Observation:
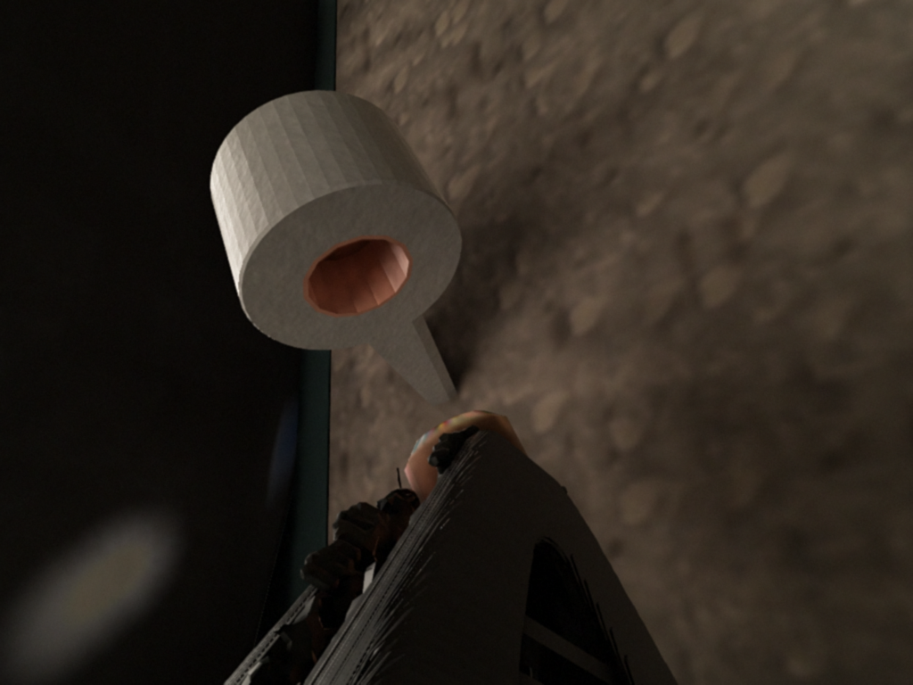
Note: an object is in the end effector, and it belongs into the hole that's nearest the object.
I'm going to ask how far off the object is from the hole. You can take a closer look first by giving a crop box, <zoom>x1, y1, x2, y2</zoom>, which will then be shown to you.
<zoom>160, 140, 550, 530</zoom>
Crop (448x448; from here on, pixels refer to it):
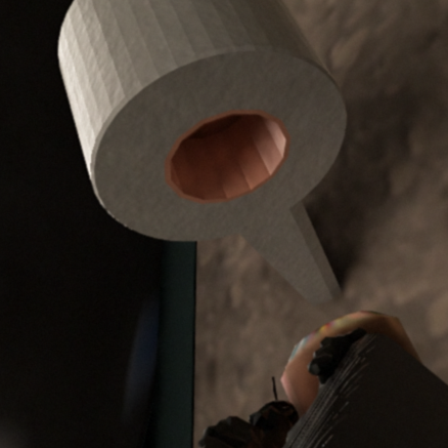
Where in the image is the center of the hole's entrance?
(229, 159)
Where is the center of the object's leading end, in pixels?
(334, 334)
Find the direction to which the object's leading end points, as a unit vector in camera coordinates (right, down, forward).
[-0.43, -0.80, 0.42]
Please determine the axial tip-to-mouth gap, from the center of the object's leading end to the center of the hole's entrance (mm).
32.7
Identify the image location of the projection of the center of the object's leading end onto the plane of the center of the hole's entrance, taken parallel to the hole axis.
(247, 151)
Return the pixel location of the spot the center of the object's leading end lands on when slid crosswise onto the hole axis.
(312, 344)
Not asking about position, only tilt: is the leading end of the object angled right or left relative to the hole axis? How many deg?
0.4° left
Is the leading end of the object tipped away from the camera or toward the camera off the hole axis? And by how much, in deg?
5.8° toward
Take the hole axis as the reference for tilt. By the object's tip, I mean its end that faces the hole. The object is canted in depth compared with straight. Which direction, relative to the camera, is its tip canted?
Toward the camera
